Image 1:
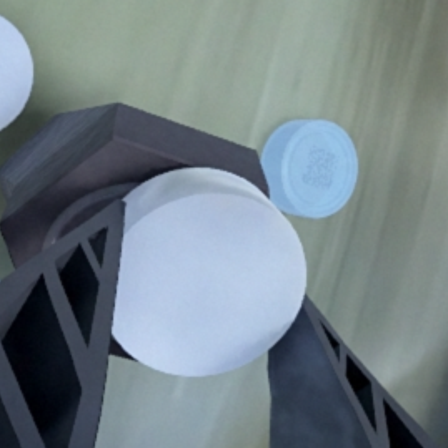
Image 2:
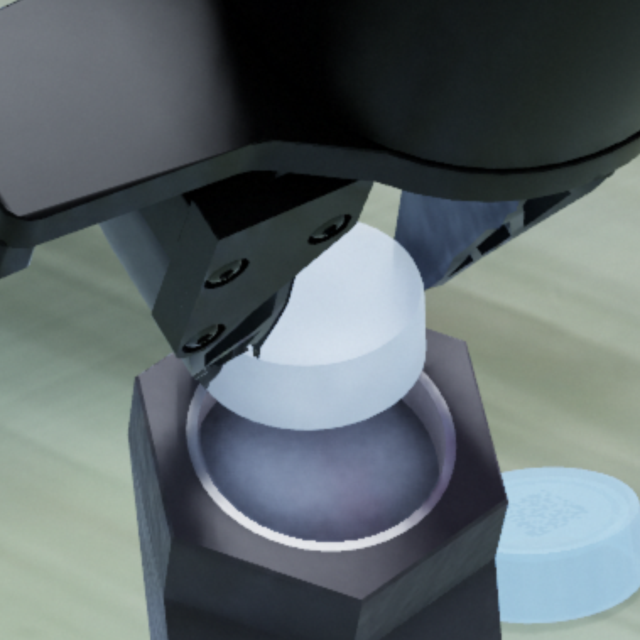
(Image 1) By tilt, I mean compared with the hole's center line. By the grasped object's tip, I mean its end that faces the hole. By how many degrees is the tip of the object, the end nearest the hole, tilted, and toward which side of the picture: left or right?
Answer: 8° to the left
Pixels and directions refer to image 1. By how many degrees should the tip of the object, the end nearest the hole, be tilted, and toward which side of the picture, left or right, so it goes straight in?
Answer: 8° to the right
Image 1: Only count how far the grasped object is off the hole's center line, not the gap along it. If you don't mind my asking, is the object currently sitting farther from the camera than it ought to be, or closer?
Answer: closer
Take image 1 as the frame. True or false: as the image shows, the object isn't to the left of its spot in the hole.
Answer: True
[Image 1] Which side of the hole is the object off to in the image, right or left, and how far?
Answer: Right, 8.5 mm
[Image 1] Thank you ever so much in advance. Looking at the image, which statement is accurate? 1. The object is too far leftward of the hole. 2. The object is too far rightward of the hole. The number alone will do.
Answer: 2
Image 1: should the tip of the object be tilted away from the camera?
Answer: no
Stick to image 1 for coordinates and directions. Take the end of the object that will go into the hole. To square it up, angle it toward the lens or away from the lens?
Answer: Toward the lens
